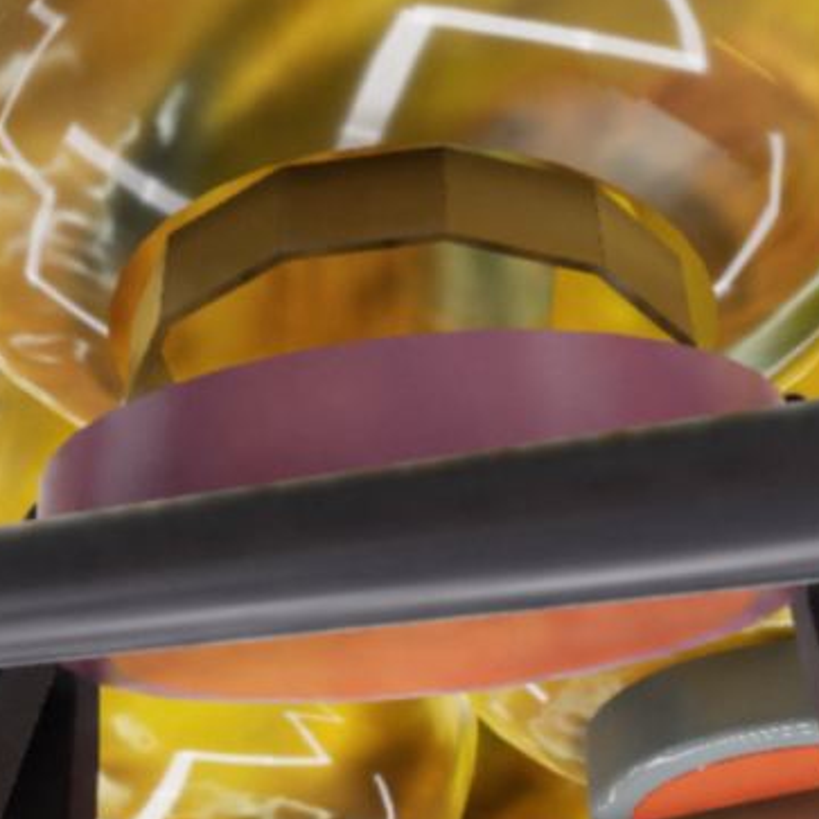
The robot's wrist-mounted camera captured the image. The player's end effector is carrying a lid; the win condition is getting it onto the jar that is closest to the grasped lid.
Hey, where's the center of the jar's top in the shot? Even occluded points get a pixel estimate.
[416, 418]

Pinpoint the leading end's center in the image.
[415, 475]

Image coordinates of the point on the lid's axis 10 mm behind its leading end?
[427, 578]

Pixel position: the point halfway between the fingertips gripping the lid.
[417, 483]

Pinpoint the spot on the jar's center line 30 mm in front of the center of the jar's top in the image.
[426, 691]

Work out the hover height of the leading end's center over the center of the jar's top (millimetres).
12.2 mm

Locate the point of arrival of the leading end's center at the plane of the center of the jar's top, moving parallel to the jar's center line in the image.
[411, 371]

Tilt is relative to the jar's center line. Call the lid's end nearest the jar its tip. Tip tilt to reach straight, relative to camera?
13.9° away from the camera.

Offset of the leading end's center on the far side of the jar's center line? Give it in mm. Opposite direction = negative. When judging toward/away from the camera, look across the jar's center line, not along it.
-8.8

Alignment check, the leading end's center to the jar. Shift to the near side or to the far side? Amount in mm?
Far side, 8.8 mm

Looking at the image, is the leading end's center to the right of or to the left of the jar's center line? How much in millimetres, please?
Left, 0.3 mm

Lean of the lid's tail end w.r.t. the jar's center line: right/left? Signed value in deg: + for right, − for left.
4.3

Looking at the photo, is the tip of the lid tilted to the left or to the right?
To the left.
